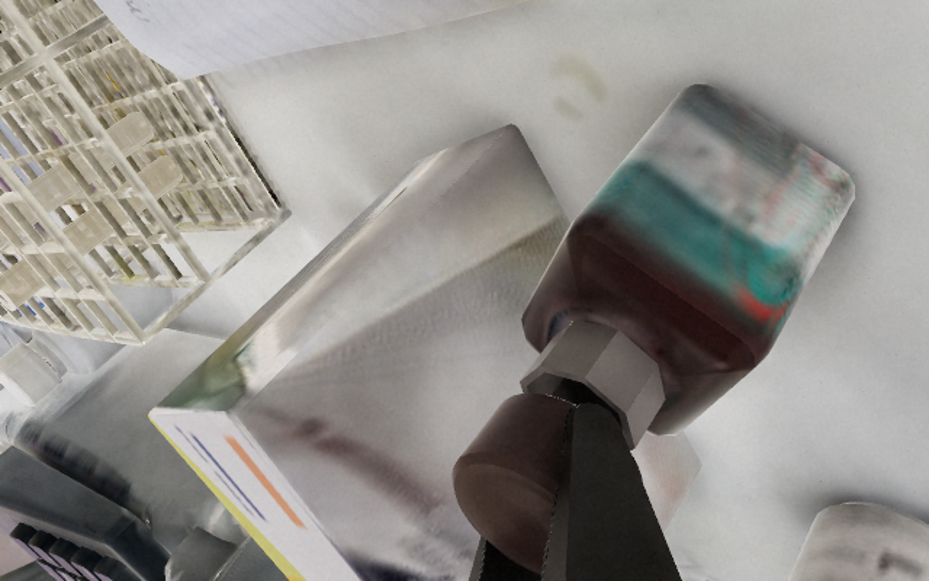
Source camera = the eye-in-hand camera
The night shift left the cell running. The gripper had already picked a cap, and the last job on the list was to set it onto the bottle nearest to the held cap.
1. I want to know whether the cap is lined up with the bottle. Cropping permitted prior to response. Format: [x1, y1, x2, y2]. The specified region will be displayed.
[430, 310, 680, 560]
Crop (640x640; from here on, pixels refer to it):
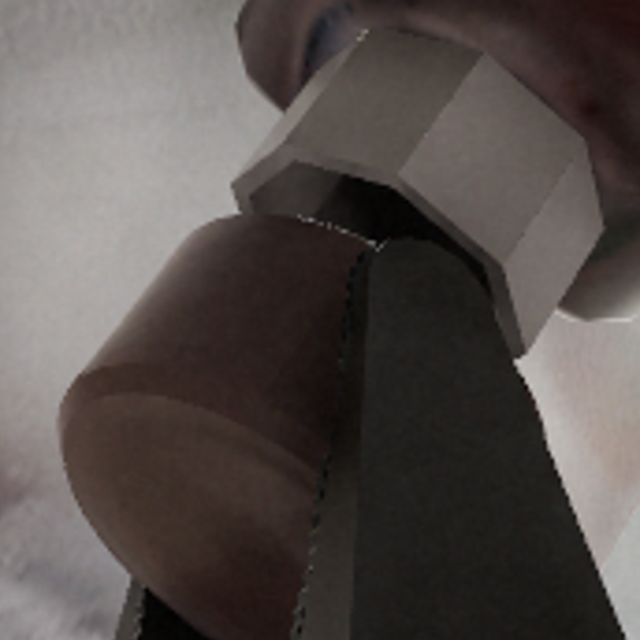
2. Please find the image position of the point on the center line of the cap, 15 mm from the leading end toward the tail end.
(238, 542)
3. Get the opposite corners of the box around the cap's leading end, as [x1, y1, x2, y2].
[170, 207, 551, 518]
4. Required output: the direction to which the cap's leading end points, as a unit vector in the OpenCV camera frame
[0.54, -0.58, 0.62]
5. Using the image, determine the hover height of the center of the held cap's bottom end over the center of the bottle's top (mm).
7.1 mm
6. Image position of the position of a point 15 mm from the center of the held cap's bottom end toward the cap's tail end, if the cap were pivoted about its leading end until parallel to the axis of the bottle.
(230, 549)
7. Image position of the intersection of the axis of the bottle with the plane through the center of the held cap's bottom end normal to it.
(320, 344)
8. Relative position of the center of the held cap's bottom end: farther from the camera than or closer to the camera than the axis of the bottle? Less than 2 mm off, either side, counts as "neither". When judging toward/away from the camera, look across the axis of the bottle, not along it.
neither
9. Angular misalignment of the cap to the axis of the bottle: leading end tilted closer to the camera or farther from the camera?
farther
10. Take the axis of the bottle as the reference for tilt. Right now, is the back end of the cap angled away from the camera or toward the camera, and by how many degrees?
Toward the camera, 6 degrees
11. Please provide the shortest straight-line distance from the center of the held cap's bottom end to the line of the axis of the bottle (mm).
2.5 mm
